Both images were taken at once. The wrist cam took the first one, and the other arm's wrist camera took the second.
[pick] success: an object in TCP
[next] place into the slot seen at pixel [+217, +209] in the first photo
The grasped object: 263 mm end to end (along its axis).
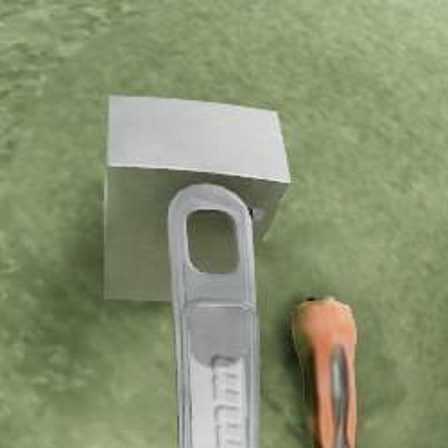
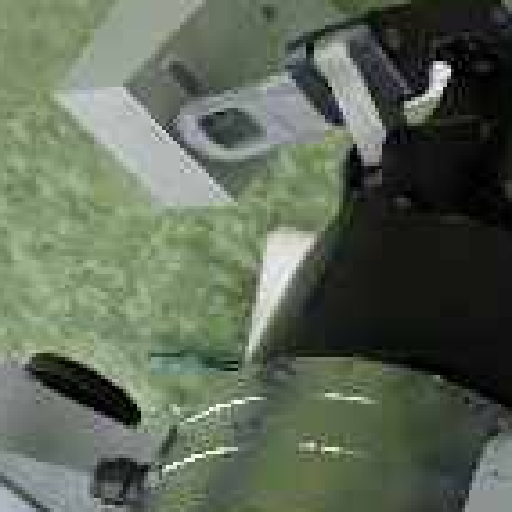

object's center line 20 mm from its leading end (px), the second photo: (234, 125)
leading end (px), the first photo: (206, 186)
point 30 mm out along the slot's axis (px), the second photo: (258, 85)
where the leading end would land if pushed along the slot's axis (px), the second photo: (179, 139)

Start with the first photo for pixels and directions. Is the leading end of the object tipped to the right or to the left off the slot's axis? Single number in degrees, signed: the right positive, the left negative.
+1

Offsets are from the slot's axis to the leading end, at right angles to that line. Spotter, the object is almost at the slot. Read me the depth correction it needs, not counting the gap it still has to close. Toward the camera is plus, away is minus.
-17.6 mm
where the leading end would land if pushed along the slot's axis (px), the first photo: (205, 175)
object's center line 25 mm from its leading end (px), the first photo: (211, 258)
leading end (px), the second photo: (188, 138)
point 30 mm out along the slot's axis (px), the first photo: (222, 283)
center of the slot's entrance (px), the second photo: (197, 92)

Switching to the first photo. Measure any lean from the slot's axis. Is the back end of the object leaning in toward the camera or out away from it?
away

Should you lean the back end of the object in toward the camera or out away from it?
toward

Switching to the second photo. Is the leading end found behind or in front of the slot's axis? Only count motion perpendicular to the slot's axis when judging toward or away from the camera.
in front

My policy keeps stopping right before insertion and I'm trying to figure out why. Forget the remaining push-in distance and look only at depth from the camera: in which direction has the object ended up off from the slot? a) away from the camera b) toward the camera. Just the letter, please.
b
